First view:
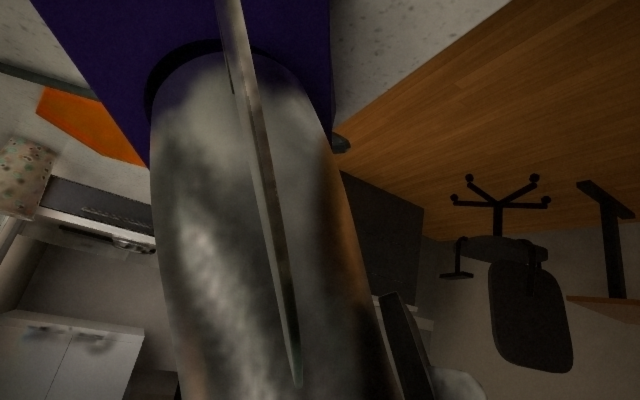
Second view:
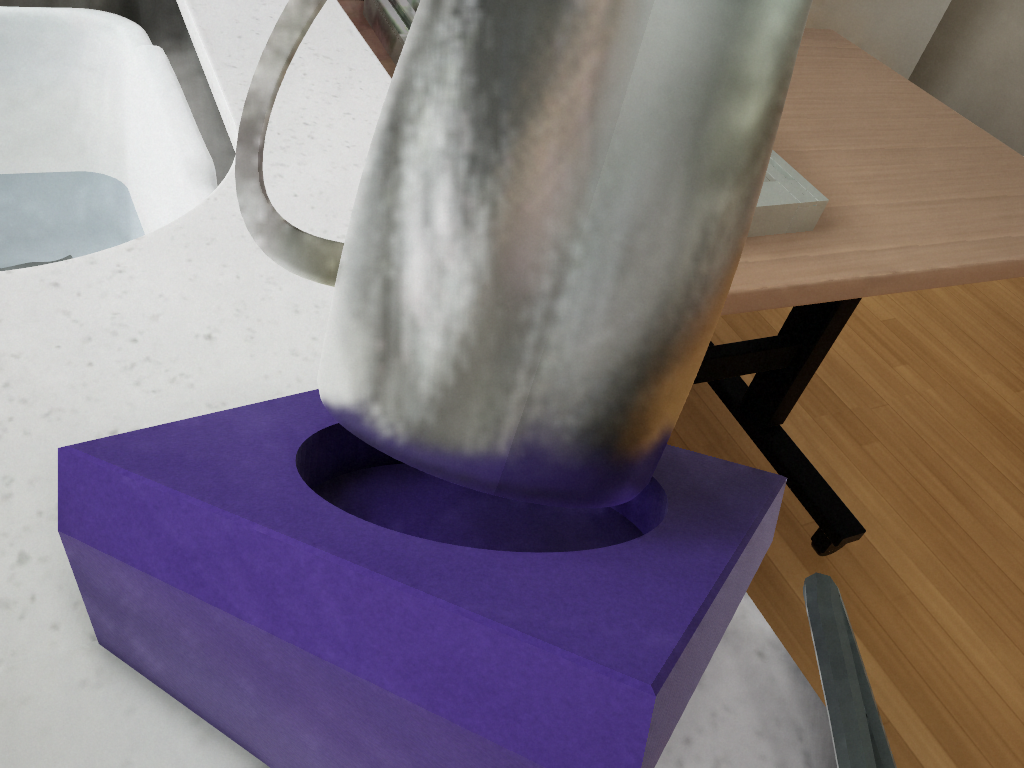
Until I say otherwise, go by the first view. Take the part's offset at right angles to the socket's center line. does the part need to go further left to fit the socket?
yes

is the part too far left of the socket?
no

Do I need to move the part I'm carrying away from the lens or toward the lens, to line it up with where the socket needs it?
I need to move it away from the lens.

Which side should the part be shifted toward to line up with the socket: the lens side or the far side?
the far side

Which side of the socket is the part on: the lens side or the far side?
the lens side

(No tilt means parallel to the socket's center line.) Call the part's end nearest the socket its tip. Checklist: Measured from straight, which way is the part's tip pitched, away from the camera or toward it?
The tip is pitched 8° toward the camera.

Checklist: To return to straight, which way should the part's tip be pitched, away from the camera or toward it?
The tip should be pitched 8° away from the camera.

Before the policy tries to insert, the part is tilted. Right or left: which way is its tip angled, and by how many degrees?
Left, 6 degrees

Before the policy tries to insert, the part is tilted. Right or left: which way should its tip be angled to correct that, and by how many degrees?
Right, 6 degrees
